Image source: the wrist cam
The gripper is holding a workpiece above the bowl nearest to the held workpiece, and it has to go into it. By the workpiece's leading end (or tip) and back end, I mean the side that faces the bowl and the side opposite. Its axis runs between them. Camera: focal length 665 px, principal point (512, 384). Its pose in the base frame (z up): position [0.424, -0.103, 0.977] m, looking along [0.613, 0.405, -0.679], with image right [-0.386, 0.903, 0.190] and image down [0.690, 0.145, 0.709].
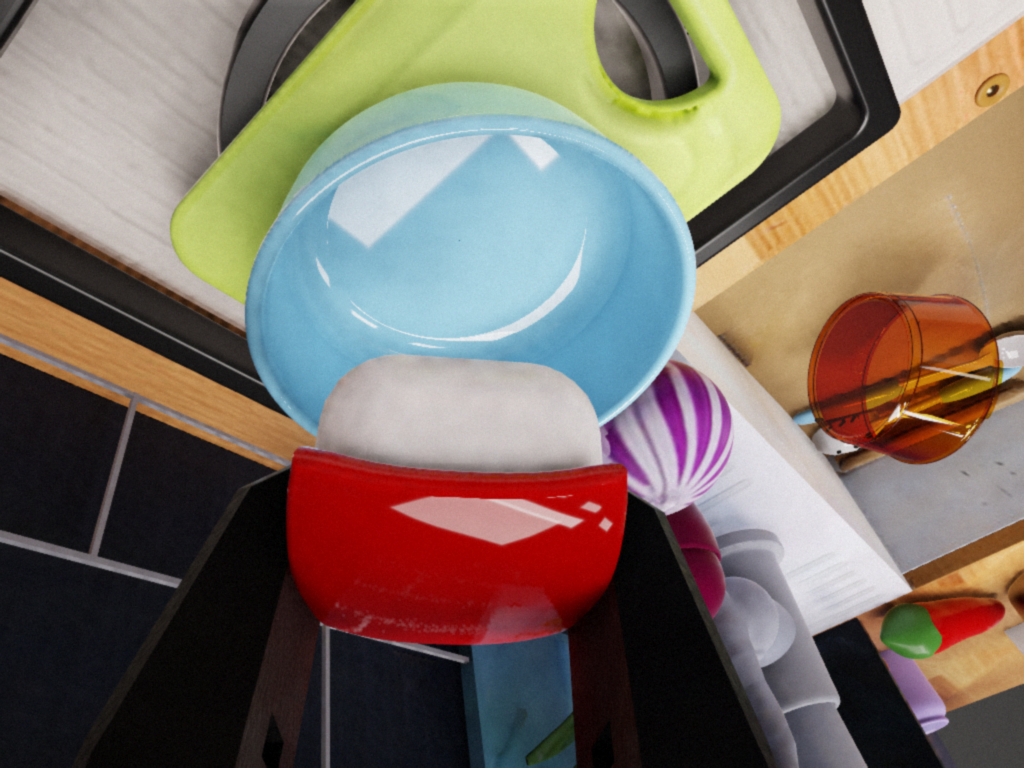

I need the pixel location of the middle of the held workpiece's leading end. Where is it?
(458, 434)

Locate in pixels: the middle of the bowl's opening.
(483, 338)

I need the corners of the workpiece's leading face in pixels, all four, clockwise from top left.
(361, 341), (570, 355), (520, 494), (381, 487)

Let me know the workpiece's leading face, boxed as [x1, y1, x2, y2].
[361, 341, 570, 494]

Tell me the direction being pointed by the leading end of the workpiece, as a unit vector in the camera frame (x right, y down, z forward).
[0.01, -0.86, 0.50]

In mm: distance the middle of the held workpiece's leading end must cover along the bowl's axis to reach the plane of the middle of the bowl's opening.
21.3 mm

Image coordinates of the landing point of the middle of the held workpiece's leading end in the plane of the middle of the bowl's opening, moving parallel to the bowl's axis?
(441, 339)

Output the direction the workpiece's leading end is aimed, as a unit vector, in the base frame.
[-0.29, 0.08, -0.95]

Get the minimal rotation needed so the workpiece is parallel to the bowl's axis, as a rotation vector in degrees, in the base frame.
[-5, -17, 0]

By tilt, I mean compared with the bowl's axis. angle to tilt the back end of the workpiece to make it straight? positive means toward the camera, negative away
+12.5°

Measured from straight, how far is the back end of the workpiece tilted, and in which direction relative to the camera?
12.5°, away from the camera

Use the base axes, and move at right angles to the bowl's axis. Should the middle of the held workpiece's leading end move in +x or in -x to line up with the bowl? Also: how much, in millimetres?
-x, 2.0 mm

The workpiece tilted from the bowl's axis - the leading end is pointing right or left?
Right

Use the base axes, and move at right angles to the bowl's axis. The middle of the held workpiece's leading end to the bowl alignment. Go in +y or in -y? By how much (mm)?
+y, 7.0 mm

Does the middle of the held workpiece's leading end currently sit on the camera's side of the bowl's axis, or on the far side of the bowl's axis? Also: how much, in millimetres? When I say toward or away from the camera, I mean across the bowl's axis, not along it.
Camera's side, 1.6 mm

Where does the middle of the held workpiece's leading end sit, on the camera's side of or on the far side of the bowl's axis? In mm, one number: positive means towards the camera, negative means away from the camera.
1.6

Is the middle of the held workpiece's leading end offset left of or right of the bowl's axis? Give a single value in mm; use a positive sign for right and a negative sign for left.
-7.1

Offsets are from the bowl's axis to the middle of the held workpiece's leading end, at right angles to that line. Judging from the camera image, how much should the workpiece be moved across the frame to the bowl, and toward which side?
7.1 mm toward the right

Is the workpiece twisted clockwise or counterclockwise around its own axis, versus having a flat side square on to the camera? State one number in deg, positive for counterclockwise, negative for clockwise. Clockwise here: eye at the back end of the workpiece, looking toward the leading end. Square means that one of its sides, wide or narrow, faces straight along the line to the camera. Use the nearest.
-1.5
